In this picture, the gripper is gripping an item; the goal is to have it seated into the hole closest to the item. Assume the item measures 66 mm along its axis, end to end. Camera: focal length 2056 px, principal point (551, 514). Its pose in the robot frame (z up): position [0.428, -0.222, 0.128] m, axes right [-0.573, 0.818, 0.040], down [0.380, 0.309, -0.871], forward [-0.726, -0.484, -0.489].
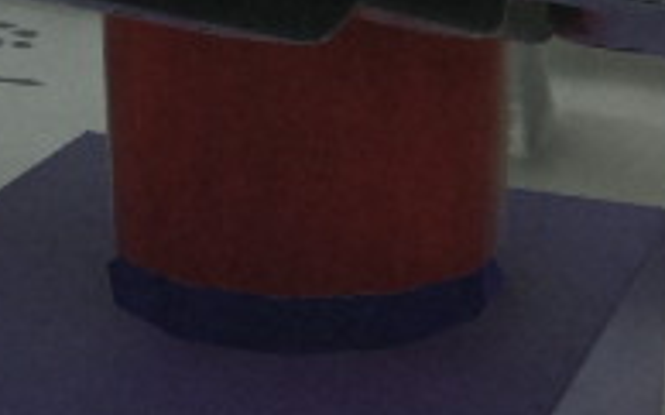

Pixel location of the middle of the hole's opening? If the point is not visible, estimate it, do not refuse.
(307, 271)

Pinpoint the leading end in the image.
(308, 235)

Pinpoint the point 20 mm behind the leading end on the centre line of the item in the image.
(307, 63)

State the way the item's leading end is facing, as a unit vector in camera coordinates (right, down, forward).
[-0.04, 0.91, 0.42]

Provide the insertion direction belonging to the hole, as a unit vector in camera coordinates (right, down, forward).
[-0.04, 0.87, 0.49]

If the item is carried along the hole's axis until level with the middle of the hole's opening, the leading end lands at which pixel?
(309, 265)

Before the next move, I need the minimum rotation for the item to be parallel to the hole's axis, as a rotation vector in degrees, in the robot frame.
[-2, 4, 0]

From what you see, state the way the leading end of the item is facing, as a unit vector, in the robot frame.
[0.07, 0.04, -1.00]

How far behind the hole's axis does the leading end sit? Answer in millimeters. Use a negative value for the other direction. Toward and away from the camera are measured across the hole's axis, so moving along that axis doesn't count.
2

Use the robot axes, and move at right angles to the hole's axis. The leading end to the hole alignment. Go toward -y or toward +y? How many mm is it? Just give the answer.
+y, 1 mm

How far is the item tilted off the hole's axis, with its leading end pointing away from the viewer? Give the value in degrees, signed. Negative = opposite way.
-5

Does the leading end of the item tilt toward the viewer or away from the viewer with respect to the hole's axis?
toward
